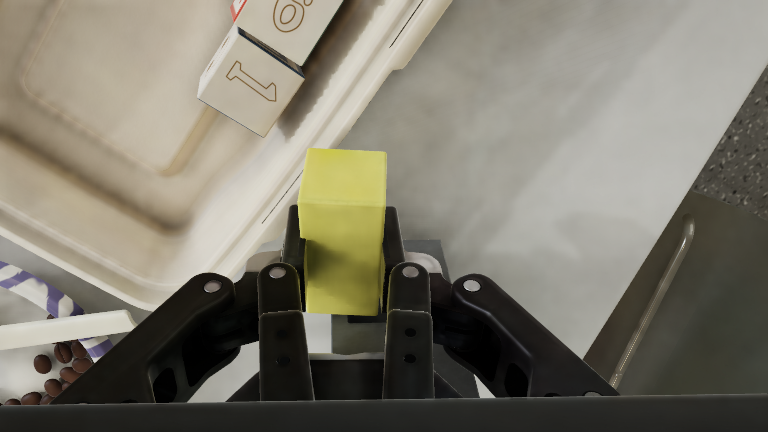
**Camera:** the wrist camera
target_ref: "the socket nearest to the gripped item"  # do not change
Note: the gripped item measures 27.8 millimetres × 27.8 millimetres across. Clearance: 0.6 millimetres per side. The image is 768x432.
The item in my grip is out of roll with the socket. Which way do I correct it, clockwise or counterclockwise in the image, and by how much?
Counterclockwise, by 5°.
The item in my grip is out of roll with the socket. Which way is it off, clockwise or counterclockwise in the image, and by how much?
Clockwise, by 5°.
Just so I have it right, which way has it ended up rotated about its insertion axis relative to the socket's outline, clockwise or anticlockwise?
Clockwise
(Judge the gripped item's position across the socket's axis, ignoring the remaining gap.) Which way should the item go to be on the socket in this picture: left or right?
right
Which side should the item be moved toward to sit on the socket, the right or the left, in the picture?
right
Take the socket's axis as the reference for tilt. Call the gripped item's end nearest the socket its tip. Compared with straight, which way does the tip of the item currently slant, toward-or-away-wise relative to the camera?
Away from the camera
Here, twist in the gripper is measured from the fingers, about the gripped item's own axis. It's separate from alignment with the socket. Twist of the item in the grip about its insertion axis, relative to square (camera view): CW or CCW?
CW
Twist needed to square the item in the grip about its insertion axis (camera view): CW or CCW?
CCW
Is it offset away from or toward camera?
Away
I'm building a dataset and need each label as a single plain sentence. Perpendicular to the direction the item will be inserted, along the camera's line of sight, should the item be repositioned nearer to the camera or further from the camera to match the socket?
It should be repositioned nearer to the camera.
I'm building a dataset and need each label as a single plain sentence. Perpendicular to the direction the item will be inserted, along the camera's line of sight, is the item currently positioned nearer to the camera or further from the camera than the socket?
It is positioned further from the camera.
